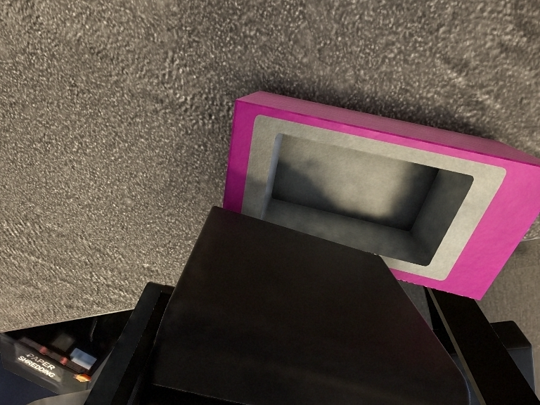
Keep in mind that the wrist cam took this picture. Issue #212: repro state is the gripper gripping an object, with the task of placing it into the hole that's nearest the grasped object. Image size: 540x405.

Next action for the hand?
Swing the object's tail end 11° left and 4° to the far side, pivoting on its leading end. Roll it 8° counterclockwise, as seen from its tail end. Move the object 27 mm right and 28 mm to the near side. Then guide it straight in.
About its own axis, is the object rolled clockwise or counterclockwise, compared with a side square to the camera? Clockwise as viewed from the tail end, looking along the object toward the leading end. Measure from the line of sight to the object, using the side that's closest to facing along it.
Clockwise
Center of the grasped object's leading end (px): (283, 272)
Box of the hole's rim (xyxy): [258, 132, 476, 267]
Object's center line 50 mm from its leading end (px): (295, 388)
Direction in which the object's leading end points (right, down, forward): [-0.01, -0.35, 0.94]
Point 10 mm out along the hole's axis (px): (358, 214)
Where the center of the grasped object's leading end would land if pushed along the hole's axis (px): (287, 257)
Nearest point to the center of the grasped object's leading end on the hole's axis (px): (359, 216)
